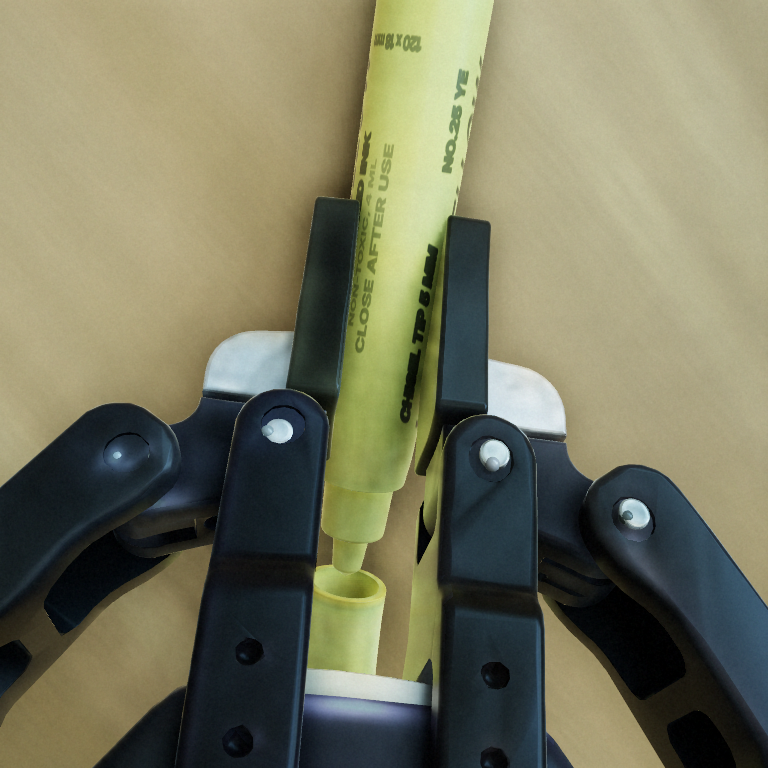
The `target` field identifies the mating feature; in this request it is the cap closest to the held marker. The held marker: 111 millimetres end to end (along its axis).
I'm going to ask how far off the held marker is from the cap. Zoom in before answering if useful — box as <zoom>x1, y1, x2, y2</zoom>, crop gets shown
<zoom>210, 390, 500, 680</zoom>
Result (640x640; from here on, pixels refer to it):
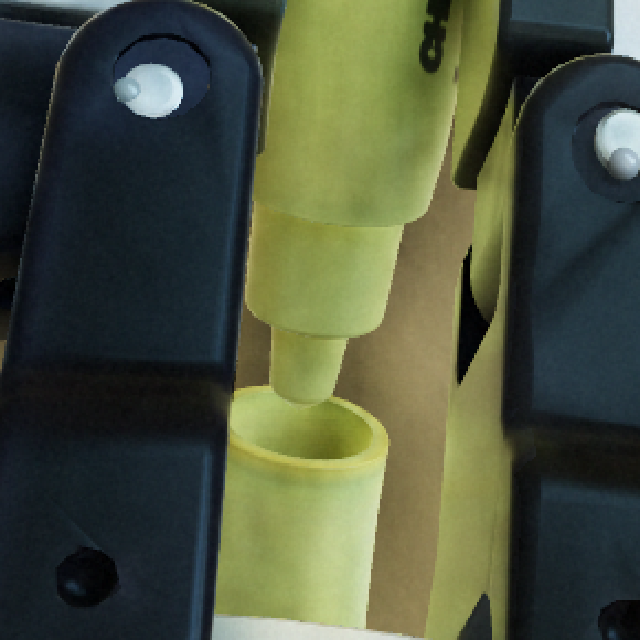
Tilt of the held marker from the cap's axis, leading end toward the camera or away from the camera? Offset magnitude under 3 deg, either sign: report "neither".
neither
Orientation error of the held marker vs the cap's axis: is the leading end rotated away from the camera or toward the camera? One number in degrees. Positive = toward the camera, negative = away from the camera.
-1.4
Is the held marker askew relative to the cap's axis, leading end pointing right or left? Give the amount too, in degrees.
1.5 deg right
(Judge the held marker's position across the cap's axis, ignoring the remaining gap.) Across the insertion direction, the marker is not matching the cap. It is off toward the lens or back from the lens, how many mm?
Toward the lens, 4 mm.
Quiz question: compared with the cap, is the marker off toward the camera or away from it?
Toward it
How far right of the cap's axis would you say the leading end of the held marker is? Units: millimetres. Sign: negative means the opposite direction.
0
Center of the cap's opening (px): [299, 424]
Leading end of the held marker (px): [297, 411]
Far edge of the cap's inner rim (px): [305, 394]
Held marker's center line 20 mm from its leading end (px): [333, 181]
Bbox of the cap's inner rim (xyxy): [226, 391, 372, 459]
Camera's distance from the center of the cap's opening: 17.1 cm
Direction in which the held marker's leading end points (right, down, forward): [-0.15, 0.96, 0.23]
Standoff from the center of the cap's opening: 3 mm
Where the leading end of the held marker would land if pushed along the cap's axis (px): [291, 442]
